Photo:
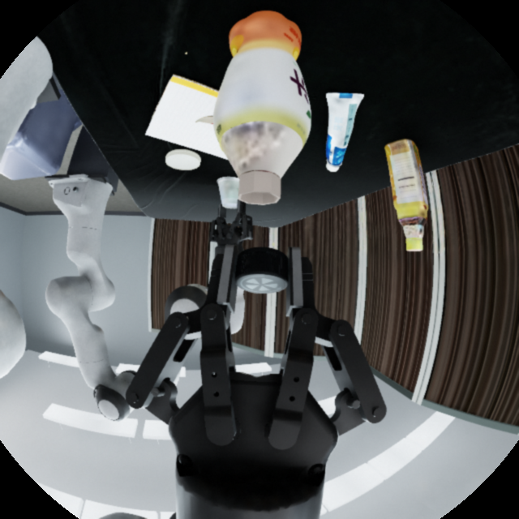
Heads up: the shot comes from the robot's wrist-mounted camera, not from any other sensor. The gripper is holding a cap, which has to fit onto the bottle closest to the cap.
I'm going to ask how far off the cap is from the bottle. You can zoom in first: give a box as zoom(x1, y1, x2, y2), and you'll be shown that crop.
zoom(180, 140, 350, 310)
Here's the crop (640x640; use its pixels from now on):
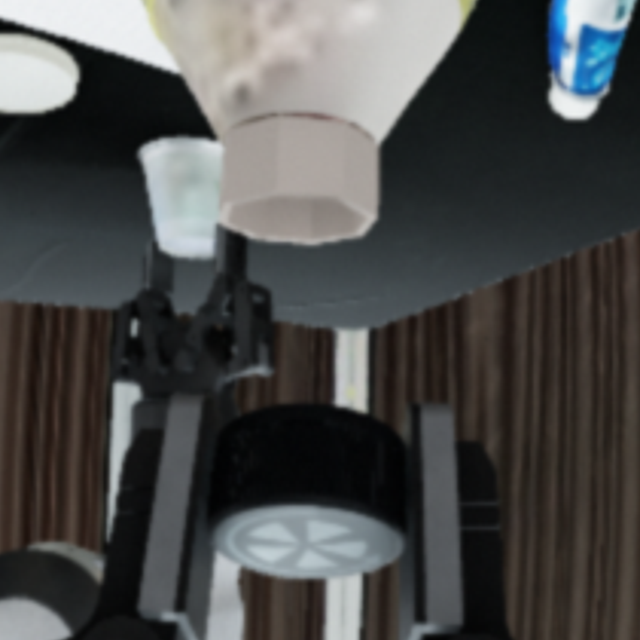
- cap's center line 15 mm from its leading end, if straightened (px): (307,546)
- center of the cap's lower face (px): (310,454)
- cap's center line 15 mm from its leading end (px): (306,539)

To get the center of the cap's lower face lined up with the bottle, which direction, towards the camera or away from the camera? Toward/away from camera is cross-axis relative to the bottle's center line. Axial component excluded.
towards

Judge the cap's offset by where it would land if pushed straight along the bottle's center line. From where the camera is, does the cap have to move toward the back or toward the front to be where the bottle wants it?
front
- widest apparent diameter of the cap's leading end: 193 px
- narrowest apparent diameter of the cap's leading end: 95 px
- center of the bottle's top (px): (296,220)

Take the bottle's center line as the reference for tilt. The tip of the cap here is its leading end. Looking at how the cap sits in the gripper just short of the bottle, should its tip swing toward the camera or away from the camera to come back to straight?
Its tip should swing 27.2° toward the camera.
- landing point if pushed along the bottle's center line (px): (317,238)
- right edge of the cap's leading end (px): (406,459)
